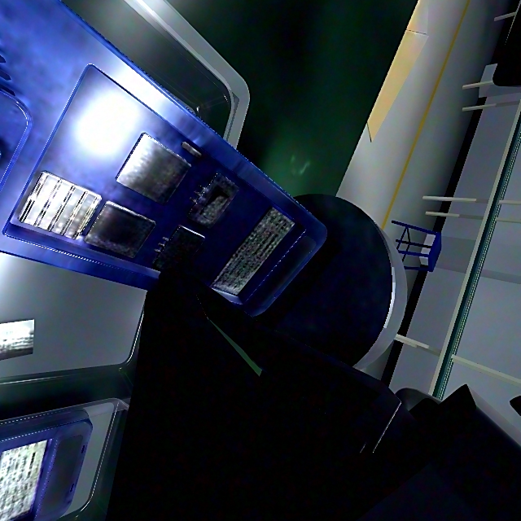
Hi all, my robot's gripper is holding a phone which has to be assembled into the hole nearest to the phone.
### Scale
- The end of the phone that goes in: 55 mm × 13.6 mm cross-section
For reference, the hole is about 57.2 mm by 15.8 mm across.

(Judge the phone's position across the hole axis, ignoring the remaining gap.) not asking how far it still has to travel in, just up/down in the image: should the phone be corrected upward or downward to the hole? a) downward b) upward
a
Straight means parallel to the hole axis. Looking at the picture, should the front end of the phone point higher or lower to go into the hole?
higher
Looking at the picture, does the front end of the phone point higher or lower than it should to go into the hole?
lower
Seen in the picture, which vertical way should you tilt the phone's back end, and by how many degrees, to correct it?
Down, 6.4°
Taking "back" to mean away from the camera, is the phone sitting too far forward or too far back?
too far back
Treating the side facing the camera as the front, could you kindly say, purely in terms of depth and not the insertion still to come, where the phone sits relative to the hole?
Behind it
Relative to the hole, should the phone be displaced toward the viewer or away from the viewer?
Toward the viewer
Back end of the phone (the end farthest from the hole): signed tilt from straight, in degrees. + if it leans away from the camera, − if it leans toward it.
5.2°
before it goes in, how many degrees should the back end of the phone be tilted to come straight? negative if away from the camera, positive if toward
+5.2°
